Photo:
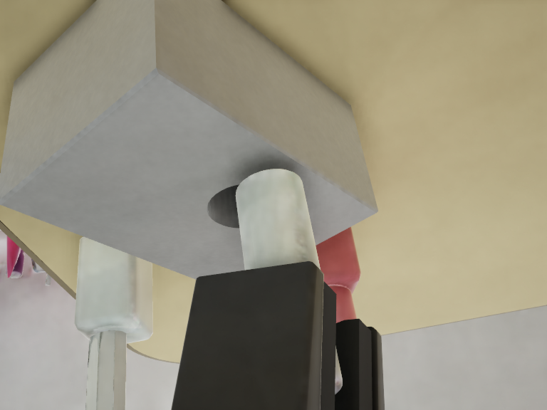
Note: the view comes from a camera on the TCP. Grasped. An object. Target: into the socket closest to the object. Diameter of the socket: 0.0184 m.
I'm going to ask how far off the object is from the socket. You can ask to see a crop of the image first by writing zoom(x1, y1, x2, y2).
zoom(150, 80, 380, 310)
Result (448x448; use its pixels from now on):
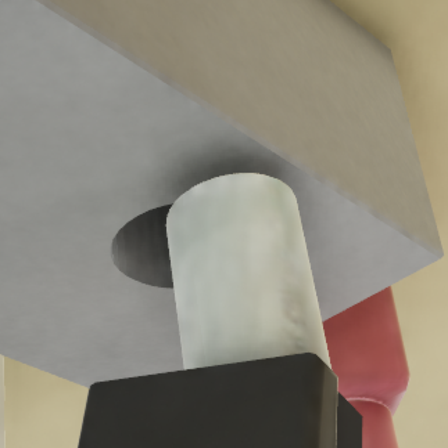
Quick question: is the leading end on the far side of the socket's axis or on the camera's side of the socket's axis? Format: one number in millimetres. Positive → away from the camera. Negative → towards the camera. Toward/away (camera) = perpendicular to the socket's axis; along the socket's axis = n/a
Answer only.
-11.8
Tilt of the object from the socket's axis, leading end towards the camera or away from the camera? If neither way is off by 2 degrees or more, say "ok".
ok
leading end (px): (229, 204)
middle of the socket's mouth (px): (186, 247)
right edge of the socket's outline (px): (261, 237)
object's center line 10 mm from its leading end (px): (243, 277)
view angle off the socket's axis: 56 degrees
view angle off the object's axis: 54 degrees
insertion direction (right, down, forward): [-0.12, -0.82, 0.56]
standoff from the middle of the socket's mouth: 3.0 mm
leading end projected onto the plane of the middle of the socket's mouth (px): (226, 183)
